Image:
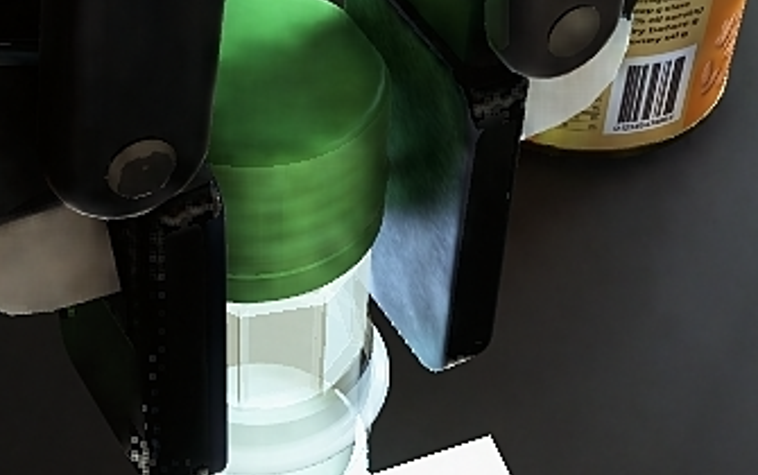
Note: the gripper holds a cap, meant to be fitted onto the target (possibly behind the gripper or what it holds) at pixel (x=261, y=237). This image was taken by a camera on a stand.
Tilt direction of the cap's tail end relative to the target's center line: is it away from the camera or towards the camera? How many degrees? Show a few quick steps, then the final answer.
If it were straight, the cap would be seen about 46° from end-on
It's seen about 45° from end-on
Its tail end leans 46 - 45 = 1° towards the camera, so its leading end points away from the camera
Final answer: 1 deg towards

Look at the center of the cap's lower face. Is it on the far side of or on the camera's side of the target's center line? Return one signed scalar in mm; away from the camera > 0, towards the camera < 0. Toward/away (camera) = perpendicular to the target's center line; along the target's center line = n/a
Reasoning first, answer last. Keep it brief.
Leading end at (246, 202), target at (261, 237)
Gap along the axis ≈ 2.9 mm
Pushed straight on, it lands at (246, 223)
Its miss has a component of 13.1 px away from the camera
Scale that way ≈ 7.42 px/mm
Offset = 13.1 / 7.42 = 1.8 mm
Final answer: +1.8

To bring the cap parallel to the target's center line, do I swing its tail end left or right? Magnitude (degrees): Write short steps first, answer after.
Leading end at (246, 202)
10 mm back along its center line: (248, 125)
If it were straight, that would be at (247, 123)
The difference has a component of 1.0 px right
At about 11.27 px/mm, that's 1.0 / 11.27 = 0.1 mm
Its tail end leans asin(0.1 / 10) = 1° that way, so its leading end points left
Final answer: 1 deg left

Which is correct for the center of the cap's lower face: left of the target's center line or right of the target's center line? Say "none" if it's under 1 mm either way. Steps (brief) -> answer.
Leading end at (246, 202), target at (261, 237)
Gap along the axis ≈ 2.9 mm
Pushed straight on, it lands at (246, 223)
Its miss has a component of 15.5 px left
Scale that way ≈ 10.69 px/mm
Offset = 15.5 / 10.69 = 1.4 mm
Final answer: Left

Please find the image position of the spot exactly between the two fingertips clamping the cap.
(282, 352)

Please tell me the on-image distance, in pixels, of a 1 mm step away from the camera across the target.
7.5

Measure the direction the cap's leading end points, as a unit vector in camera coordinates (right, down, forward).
[-0.17, 0.71, 0.68]

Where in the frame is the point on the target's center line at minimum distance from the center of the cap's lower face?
(262, 215)
